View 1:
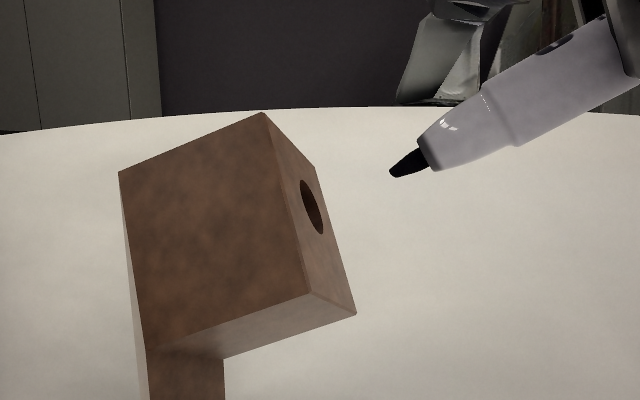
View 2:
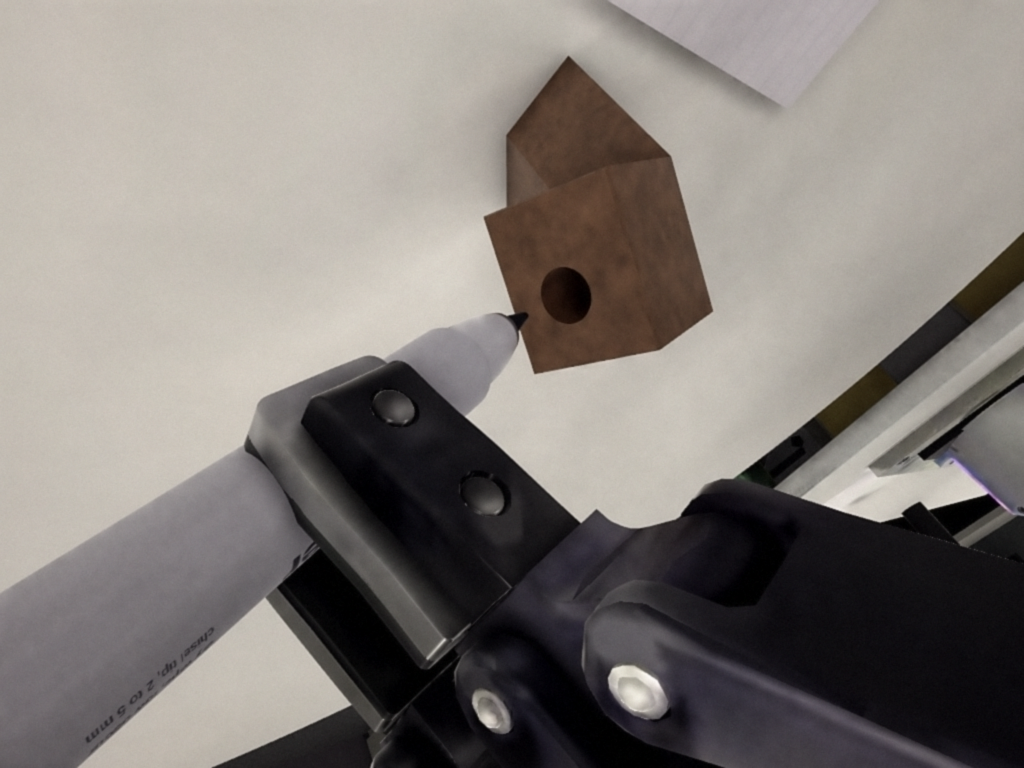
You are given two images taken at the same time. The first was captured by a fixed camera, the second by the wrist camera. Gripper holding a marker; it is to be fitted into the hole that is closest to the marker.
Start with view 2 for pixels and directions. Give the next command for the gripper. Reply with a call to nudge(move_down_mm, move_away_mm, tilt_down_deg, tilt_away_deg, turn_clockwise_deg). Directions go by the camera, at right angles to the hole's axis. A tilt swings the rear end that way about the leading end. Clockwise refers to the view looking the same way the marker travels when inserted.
nudge(-0.5, 0.3, -7, 3, 0)
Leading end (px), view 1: (391, 174)
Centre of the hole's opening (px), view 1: (311, 207)
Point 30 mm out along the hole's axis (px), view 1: (432, 161)
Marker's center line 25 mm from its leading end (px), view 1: (491, 120)
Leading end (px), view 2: (520, 318)
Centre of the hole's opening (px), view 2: (565, 295)
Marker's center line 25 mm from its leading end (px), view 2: (459, 363)
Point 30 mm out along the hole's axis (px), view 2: (492, 328)
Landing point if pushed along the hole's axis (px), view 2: (567, 297)
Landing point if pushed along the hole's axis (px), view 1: (310, 205)

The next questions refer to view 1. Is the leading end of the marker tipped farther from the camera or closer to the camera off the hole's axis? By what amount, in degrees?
1 degree farther

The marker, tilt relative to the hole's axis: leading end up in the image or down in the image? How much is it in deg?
8 degrees down

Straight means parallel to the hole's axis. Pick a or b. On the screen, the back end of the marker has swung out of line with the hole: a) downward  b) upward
b
